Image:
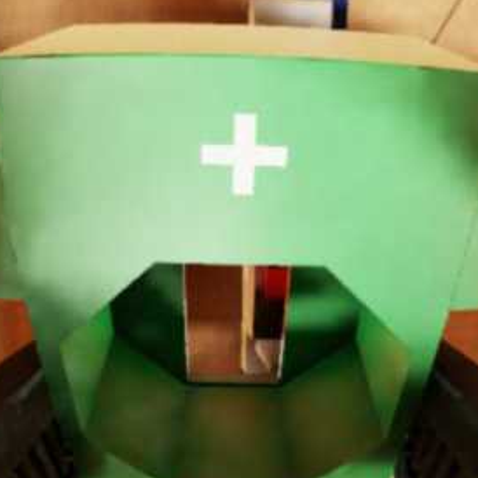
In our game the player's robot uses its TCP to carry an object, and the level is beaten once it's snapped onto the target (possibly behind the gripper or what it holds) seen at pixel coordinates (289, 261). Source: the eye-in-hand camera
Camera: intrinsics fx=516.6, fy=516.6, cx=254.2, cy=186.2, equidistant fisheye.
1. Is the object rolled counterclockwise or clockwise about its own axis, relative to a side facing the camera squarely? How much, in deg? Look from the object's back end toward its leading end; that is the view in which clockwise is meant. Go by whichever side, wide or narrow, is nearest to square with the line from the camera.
1° clockwise

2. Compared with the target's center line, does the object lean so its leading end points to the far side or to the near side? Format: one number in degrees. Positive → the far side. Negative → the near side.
-1

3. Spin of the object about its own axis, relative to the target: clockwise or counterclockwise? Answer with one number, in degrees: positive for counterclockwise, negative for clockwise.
-1

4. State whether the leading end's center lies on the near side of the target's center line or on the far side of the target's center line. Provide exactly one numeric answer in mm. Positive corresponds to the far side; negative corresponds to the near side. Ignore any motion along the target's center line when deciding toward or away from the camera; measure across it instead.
2.5

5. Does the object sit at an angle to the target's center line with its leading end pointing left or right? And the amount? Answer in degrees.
0°

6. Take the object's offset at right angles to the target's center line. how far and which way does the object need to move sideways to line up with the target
11.0 mm right
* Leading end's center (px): [236, 285]
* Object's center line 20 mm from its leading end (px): [235, 352]
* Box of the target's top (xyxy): [249, 162, 337, 341]
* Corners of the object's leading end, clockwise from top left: [72, 24], [415, 36], [343, 440], [120, 436]
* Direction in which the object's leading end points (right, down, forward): [-0.03, -0.40, 0.92]
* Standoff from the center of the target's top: 3.4 mm
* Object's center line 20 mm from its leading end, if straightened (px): [234, 351]
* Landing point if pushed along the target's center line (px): [236, 275]
